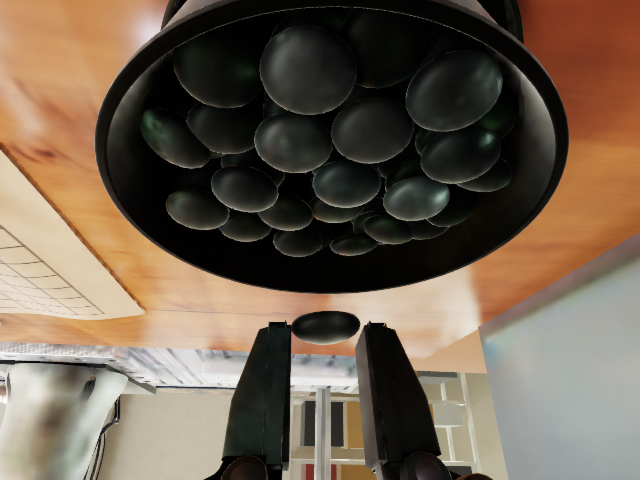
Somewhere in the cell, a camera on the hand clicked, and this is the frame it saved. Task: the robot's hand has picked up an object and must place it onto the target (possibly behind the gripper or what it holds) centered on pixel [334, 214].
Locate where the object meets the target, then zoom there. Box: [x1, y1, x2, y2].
[220, 140, 460, 380]
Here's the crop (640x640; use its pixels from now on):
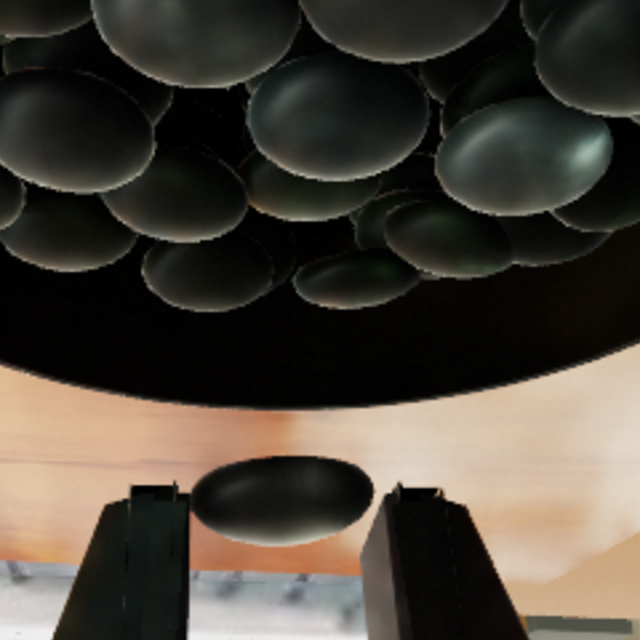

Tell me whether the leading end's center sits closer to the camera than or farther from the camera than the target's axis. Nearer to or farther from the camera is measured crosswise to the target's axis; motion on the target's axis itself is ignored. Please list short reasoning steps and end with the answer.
Leading end at (281, 481), target at (306, 198)
Gap along the axis ≈ 40.4 mm
Pushed straight on, it lands at (283, 190)
Its miss has a component of 8.7 px closer to the camera
Scale that way ≈ 4.11 px/mm
Offset = 8.7 / 4.11 = 2.1 mm
Answer: Closer

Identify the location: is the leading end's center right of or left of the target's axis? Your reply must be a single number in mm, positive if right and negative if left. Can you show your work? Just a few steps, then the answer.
Leading end at (281, 481), target at (306, 198)
Gap along the axis ≈ 40.4 mm
Pushed straight on, it lands at (283, 190)
Its miss has a component of 22.9 px left
Scale that way ≈ 7.34 px/mm
Offset = 22.9 / 7.34 = 3.1 mm
Answer: -3.1

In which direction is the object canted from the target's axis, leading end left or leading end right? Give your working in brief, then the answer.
Leading end at (281, 481)
10 mm back along its center line: (286, 569)
If it were straight, that would be at (280, 569)
The difference has a component of 6.0 px right
At about 9.09 px/mm, that's 6.0 / 9.09 = 0.7 mm
Its rear end leans asin(0.7 / 10) = 4° that way, so its leading end points left
Answer: Left
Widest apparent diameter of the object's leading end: 183 px
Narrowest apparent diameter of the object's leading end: 56 px
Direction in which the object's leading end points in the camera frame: [-0.05, -0.87, 0.50]
